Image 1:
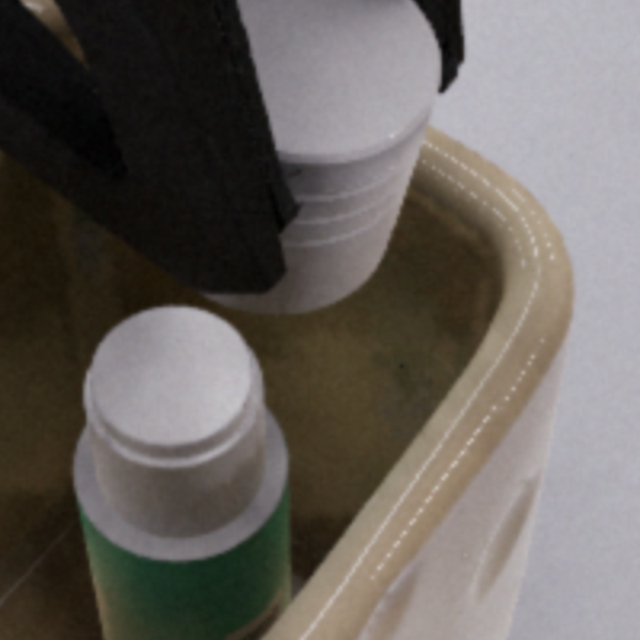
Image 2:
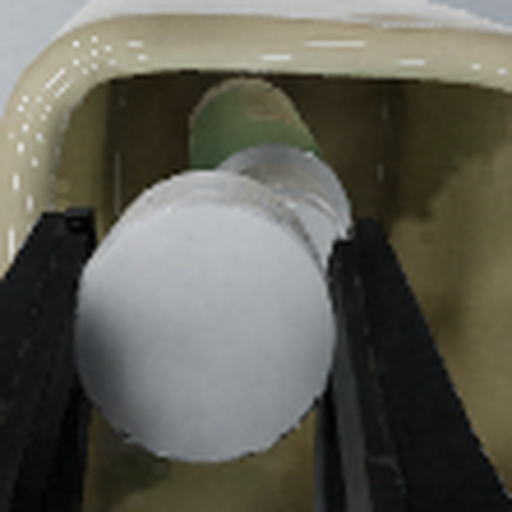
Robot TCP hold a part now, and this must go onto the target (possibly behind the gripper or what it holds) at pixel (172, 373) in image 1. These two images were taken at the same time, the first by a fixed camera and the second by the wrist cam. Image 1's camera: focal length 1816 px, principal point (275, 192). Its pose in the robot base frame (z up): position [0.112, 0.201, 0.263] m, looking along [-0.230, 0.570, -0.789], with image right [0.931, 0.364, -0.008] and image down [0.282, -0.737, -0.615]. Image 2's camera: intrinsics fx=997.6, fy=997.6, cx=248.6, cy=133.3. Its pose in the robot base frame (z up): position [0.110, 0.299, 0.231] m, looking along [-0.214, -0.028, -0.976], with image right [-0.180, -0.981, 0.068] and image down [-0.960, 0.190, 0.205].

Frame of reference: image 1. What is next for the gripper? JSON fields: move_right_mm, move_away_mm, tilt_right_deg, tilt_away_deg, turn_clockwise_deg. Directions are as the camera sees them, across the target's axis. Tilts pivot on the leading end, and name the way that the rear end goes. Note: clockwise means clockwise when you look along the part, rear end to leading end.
{"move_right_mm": -10.7, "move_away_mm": -5.8, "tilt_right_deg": -8, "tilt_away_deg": 2, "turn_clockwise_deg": 0}
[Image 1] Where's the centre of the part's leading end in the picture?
(266, 209)
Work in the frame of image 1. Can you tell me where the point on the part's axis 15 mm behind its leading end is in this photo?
(287, 116)
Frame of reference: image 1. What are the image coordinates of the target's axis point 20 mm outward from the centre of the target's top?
(161, 263)
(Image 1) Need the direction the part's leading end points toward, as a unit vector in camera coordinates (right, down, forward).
[-0.13, 0.59, 0.80]
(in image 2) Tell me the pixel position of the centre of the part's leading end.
(210, 275)
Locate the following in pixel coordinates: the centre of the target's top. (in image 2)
(284, 260)
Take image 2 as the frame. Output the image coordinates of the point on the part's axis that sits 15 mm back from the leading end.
(207, 306)
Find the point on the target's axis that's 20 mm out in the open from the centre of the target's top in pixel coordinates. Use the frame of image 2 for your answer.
(301, 315)
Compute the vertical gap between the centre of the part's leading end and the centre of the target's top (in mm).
20.2 mm
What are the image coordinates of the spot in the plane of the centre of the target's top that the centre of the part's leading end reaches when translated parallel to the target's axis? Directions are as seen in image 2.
(206, 225)
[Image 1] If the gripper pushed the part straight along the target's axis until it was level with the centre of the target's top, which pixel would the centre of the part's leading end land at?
(269, 322)
